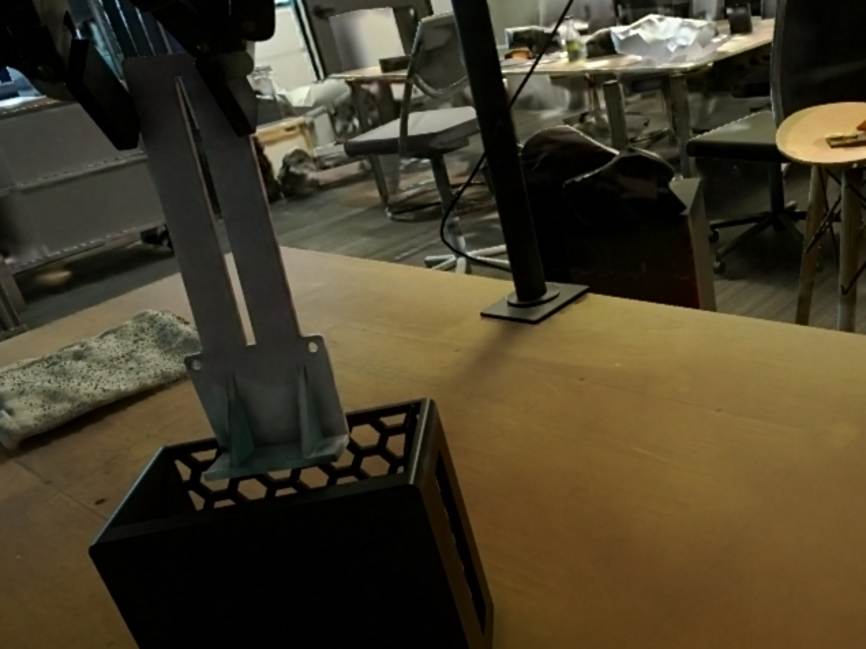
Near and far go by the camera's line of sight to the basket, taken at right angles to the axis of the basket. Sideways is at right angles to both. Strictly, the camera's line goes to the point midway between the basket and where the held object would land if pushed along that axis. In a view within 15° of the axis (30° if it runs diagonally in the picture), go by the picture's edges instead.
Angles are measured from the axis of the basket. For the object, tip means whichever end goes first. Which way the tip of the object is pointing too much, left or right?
It points too much to the left.
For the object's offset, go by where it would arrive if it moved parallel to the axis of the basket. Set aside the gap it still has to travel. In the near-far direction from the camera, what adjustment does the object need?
Move it farther from the camera.
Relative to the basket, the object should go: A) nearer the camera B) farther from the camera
B
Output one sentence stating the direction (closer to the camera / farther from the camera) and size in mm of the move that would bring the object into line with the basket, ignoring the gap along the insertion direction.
Move it 10.6 mm farther from the camera.
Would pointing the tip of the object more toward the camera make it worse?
Yes
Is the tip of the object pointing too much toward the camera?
Yes
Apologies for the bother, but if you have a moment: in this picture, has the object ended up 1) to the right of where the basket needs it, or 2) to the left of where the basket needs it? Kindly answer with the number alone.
1
